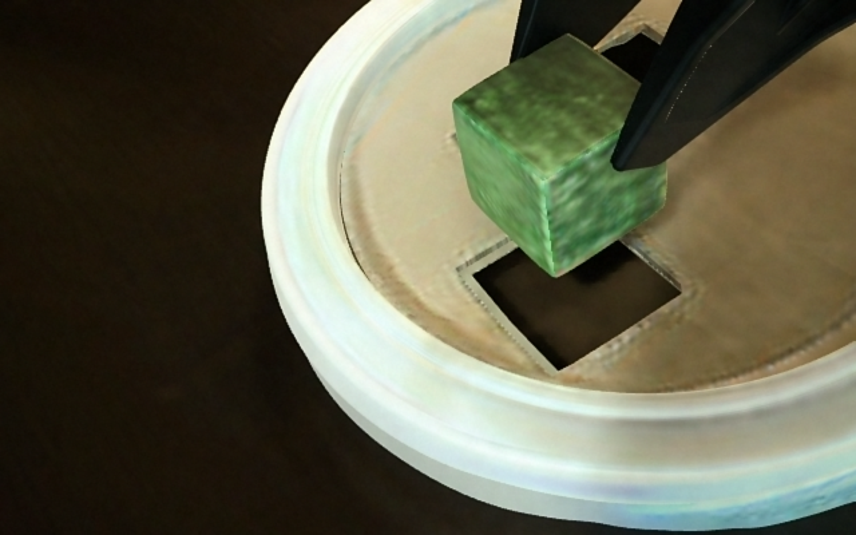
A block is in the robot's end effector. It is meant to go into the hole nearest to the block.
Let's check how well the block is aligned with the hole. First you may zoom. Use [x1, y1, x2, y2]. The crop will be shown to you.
[406, 80, 856, 530]
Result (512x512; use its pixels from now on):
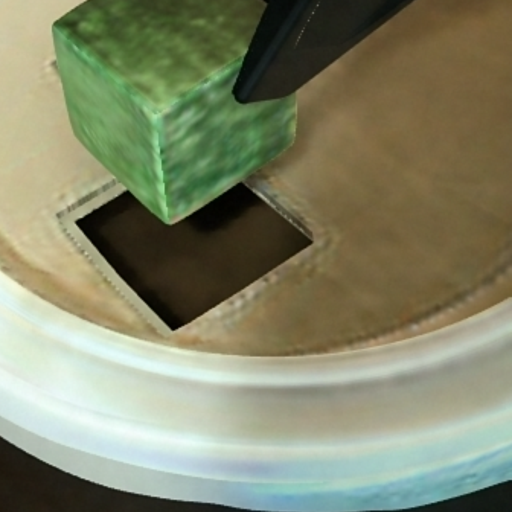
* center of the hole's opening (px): x=181, y=227

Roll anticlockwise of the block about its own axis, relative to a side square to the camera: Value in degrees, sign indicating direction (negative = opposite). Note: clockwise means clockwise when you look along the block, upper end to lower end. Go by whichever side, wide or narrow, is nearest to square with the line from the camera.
34.5
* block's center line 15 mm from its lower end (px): x=176, y=83
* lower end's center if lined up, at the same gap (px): x=175, y=182
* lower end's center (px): x=181, y=141
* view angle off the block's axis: 41.6°
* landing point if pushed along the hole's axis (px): x=187, y=187
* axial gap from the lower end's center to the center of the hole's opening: 13.0 mm

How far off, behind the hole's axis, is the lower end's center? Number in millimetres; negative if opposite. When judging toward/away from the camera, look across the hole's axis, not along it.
9.7

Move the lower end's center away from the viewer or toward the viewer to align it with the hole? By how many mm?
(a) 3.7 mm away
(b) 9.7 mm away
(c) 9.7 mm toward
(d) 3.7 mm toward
c
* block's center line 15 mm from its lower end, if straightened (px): x=174, y=82

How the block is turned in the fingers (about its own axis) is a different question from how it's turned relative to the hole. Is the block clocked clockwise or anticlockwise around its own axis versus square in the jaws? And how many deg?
0.1° clockwise

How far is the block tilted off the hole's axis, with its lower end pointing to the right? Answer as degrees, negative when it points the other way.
-0.6

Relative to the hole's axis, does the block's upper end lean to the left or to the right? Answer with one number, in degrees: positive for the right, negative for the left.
0.6
